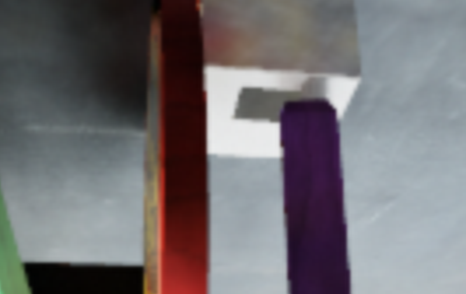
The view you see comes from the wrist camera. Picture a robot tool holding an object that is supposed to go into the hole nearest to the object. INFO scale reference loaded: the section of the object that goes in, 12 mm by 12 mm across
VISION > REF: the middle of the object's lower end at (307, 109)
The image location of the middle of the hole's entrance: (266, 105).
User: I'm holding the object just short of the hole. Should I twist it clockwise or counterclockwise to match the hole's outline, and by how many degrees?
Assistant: Clockwise, 13.7 degrees.

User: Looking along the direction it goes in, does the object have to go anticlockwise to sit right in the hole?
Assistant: No

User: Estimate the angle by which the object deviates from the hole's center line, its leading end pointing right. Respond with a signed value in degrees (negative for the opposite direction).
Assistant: 0.0

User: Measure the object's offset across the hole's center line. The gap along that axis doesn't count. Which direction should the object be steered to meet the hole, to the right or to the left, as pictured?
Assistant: It should be steered to the left.

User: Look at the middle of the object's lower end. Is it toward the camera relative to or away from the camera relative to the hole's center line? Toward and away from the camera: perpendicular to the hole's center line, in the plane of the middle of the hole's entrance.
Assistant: Toward

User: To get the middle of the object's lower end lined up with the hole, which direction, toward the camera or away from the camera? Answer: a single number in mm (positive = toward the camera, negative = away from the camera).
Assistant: -2

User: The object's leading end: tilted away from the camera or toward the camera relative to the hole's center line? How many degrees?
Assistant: Toward, 2.4°
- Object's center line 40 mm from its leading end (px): (318, 290)
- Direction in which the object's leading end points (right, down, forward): [-0.05, -0.96, 0.26]
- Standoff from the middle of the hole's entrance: 3 mm
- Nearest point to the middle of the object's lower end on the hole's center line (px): (266, 117)
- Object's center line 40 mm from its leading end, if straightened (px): (319, 287)
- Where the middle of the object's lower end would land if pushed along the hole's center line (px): (306, 97)
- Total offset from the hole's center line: 9 mm
